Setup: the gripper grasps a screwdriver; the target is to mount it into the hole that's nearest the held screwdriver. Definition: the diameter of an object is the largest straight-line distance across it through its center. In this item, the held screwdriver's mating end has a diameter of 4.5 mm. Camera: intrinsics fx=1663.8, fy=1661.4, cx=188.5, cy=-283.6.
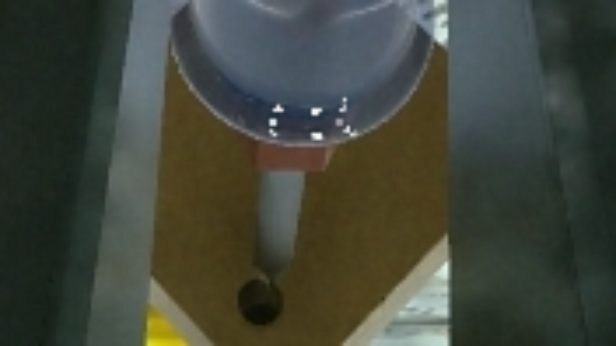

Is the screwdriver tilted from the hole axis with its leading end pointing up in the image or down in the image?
down
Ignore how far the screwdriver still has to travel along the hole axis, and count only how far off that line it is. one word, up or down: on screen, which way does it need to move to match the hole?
down
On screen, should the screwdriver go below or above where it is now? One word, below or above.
below
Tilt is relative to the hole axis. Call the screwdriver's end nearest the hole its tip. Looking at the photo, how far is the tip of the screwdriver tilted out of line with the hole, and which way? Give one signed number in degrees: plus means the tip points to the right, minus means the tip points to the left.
-2°
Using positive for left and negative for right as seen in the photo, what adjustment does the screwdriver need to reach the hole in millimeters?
+1.4 mm
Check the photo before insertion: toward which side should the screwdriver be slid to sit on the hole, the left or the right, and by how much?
The left, 1.4 mm
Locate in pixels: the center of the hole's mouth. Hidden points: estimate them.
[260, 301]
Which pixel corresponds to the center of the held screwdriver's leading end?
[270, 274]
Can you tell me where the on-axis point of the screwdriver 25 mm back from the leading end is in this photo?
[277, 216]
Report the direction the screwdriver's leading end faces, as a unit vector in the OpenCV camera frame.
[0.01, 0.54, 0.84]
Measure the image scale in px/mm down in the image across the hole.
8.4
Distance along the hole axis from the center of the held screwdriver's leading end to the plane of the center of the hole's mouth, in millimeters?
Hard to tell from nearly end-on: probably 0 to 16 mm. A side view would help.
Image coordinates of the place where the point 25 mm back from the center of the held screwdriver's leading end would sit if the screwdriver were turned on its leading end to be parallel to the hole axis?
[270, 231]
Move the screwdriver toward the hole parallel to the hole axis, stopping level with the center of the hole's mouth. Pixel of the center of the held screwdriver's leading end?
[271, 284]
